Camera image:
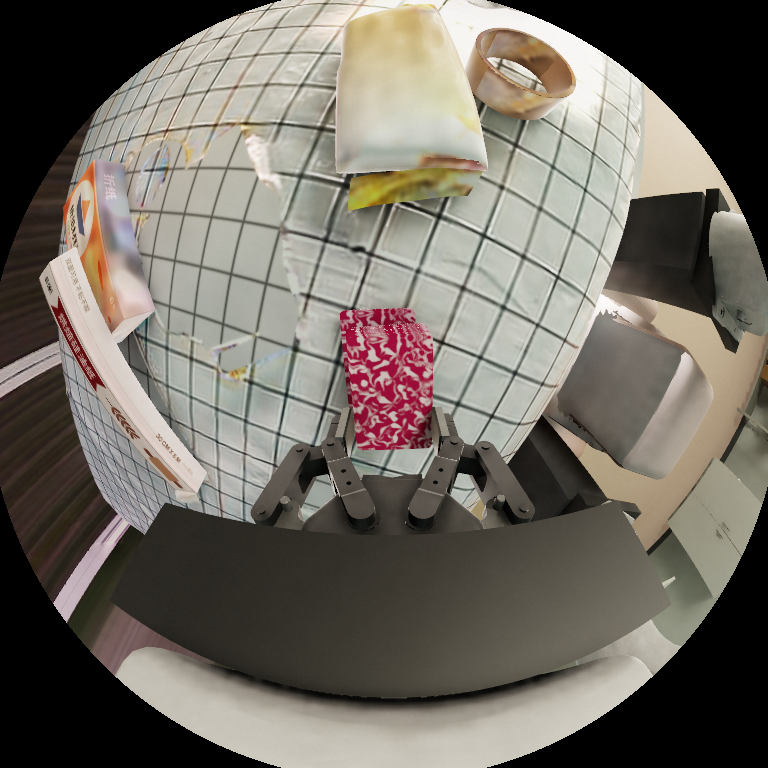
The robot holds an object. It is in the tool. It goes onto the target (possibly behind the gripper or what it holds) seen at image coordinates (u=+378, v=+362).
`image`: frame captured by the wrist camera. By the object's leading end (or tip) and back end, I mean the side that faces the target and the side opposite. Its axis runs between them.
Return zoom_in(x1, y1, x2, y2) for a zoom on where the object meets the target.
zoom_in(270, 260, 480, 470)
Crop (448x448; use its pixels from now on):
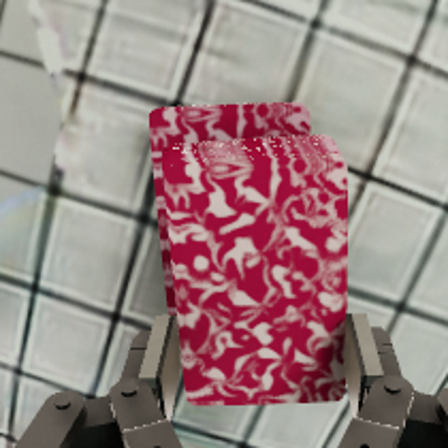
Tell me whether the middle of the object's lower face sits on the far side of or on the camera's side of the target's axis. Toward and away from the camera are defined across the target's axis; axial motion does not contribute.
far side
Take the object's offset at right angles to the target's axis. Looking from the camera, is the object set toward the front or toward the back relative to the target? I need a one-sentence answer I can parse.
It is set toward the back.
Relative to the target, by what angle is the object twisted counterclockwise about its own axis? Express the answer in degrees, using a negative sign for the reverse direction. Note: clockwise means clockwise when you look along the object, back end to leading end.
1
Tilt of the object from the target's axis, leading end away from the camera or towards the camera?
away
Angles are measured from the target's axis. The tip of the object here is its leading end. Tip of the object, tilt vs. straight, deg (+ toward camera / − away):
-7°
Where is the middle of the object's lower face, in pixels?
(256, 267)
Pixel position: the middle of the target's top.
(232, 218)
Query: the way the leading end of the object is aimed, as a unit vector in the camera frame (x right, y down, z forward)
[0.03, -0.28, 0.96]
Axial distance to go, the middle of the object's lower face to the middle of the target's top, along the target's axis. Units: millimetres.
28 mm
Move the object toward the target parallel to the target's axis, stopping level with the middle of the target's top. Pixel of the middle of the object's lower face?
(257, 238)
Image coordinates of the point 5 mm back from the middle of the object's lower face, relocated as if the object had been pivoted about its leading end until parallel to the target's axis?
(256, 273)
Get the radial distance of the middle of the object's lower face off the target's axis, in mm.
13
